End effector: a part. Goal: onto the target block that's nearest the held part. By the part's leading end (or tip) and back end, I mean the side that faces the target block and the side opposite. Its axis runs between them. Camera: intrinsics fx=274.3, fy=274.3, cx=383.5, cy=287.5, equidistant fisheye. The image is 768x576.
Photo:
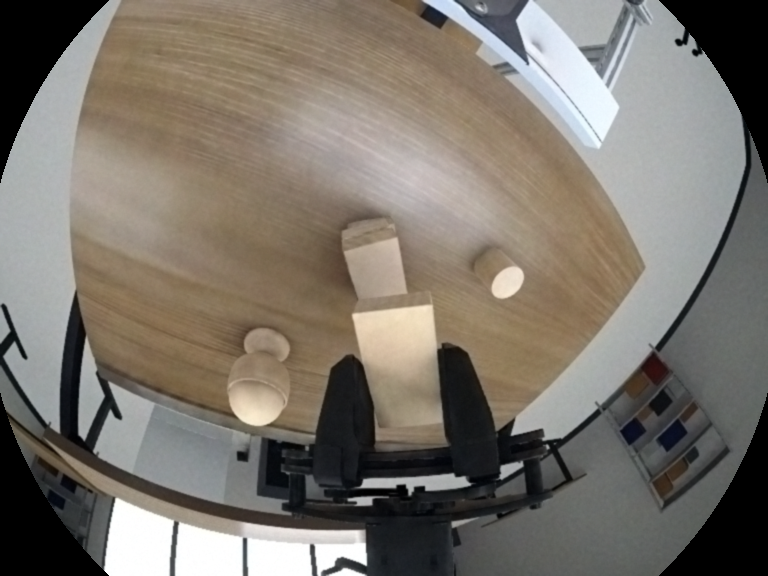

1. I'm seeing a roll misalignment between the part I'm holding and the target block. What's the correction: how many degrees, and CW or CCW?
2° CCW

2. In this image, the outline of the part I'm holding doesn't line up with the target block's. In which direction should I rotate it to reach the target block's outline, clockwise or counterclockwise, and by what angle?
Counterclockwise, 2°.

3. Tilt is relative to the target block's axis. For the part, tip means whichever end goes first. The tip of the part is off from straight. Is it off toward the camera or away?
away

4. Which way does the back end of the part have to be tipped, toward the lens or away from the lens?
Away from the lens

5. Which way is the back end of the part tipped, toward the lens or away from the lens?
Toward the lens

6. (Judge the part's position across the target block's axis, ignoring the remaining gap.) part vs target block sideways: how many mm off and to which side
1.3 mm, right

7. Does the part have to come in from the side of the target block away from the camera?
Yes

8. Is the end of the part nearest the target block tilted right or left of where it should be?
right

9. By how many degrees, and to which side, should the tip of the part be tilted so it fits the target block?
10° to the left

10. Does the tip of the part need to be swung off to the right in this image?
No.
